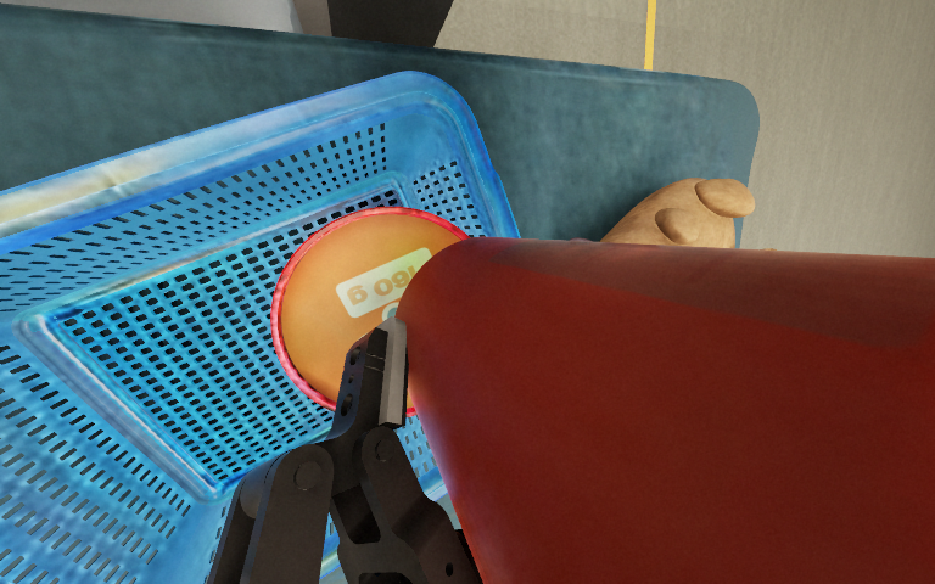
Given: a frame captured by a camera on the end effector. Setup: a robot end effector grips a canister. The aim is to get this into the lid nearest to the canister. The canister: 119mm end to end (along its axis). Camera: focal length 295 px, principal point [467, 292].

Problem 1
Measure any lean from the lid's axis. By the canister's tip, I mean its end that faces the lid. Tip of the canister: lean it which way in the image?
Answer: Right
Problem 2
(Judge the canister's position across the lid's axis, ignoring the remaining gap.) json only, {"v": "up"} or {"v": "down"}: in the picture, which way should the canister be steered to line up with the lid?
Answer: {"v": "down"}
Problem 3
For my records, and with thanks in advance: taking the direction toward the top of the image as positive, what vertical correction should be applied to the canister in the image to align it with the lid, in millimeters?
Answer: -2.9 mm
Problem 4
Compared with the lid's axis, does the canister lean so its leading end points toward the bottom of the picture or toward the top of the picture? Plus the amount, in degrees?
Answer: 6° up
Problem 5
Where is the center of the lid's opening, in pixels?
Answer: [400, 321]
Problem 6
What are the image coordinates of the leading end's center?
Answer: [474, 321]
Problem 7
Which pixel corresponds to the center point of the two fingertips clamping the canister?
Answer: [464, 354]
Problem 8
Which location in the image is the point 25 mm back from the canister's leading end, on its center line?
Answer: [506, 343]
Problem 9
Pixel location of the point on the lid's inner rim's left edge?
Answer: [277, 334]
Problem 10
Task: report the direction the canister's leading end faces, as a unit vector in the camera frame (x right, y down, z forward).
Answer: [-0.51, -0.29, 0.81]
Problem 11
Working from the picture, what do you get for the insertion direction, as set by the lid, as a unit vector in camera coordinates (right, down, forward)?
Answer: [-0.34, -0.21, 0.91]
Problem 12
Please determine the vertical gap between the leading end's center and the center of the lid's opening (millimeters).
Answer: 20.8
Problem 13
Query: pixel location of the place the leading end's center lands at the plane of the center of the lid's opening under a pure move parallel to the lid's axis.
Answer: [461, 309]
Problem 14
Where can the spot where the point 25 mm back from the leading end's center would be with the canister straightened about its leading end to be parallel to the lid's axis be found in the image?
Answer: [496, 339]
